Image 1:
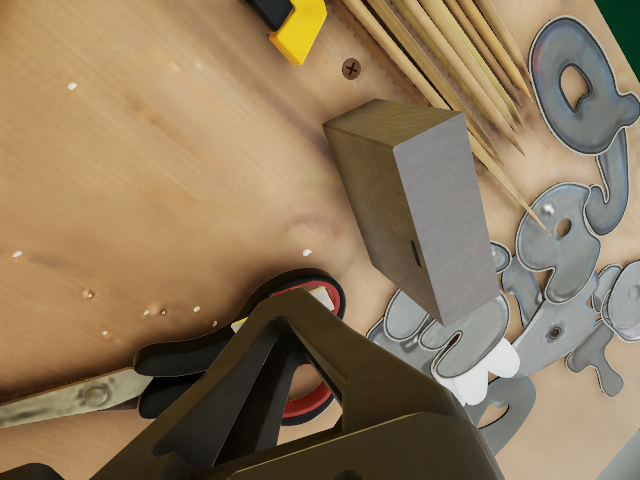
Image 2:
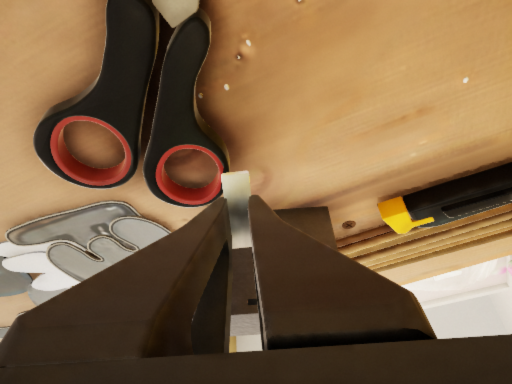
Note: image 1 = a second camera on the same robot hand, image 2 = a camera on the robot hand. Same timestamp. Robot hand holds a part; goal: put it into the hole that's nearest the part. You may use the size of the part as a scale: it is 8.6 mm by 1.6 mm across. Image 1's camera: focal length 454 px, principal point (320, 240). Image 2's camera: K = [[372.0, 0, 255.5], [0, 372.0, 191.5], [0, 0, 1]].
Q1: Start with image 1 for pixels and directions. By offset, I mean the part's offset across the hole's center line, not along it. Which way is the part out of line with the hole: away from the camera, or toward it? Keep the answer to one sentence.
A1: It is out of line away from the camera.
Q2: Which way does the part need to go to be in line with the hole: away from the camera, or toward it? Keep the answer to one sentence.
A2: It needs to go toward the camera.
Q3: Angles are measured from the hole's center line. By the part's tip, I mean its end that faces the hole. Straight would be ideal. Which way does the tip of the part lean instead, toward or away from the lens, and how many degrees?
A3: Toward the lens, 12°
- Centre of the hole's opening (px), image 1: (415, 253)
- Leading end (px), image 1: (329, 297)
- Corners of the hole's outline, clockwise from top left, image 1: (409, 238), (413, 241), (421, 268), (417, 264)
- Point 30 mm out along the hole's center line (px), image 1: (324, 303)
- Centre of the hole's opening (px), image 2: (259, 301)
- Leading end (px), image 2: (243, 246)
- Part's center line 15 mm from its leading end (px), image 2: (239, 212)
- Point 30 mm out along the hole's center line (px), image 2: (257, 260)
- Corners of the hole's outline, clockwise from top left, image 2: (247, 299), (271, 297), (272, 303), (247, 305)
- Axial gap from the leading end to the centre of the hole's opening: 2.7 cm
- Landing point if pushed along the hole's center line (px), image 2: (247, 283)
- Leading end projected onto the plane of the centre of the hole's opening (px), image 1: (405, 255)
